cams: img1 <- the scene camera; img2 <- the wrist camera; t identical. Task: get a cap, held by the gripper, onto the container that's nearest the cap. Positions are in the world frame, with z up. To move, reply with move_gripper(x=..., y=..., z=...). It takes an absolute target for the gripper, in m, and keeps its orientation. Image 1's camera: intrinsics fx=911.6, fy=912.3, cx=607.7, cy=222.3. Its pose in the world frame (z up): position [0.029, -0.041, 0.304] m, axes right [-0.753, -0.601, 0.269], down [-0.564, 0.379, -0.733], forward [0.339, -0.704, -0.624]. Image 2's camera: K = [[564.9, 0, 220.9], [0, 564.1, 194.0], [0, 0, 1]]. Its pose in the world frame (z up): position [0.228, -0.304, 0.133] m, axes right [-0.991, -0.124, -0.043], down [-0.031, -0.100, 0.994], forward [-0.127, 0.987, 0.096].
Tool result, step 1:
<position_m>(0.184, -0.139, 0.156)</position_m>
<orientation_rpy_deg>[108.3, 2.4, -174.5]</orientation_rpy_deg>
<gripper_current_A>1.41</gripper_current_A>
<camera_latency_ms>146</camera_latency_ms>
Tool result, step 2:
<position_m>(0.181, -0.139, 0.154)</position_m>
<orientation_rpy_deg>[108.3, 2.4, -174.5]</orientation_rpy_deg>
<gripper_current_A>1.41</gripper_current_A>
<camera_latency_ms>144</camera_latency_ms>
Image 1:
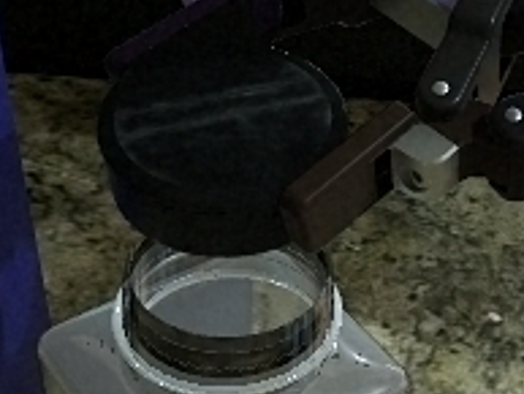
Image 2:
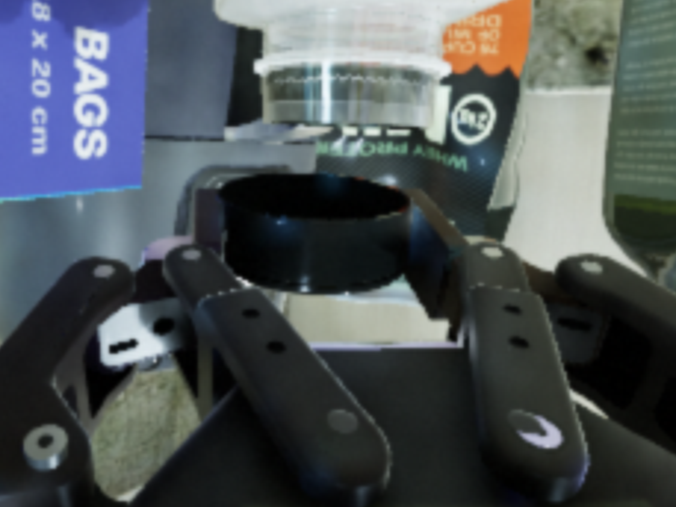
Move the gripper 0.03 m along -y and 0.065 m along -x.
move_gripper(x=0.116, y=-0.169, z=0.154)
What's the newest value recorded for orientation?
[108.3, 2.4, -174.5]
